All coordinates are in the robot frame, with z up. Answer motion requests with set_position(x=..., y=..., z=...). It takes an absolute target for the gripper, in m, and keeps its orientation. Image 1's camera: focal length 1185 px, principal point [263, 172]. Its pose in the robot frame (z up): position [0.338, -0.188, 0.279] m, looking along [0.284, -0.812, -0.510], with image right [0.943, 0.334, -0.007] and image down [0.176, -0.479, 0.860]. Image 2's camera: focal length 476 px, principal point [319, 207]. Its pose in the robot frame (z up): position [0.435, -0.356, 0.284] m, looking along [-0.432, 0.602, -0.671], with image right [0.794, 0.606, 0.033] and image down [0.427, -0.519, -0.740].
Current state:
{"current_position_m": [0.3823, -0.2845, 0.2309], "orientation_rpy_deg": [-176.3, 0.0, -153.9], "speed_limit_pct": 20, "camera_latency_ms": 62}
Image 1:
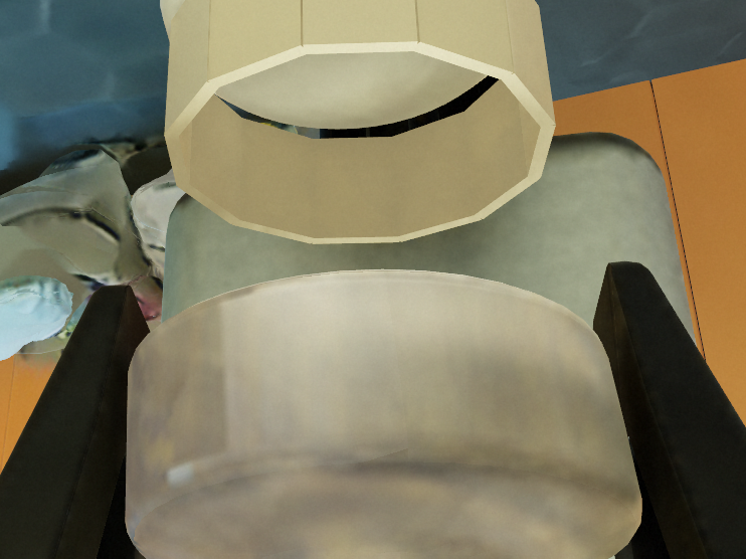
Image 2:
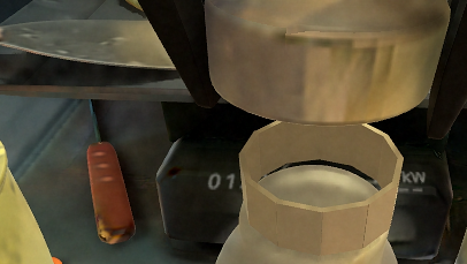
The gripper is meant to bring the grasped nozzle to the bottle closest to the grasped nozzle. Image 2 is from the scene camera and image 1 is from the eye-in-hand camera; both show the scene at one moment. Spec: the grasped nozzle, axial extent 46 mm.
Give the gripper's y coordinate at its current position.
-0.2845
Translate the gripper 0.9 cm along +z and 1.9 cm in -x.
set_position(x=0.3633, y=-0.2845, z=0.2399)
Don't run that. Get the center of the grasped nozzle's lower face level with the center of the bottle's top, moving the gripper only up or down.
set_position(x=0.3823, y=-0.2845, z=0.2095)
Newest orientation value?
[-176.3, 0.0, -153.9]
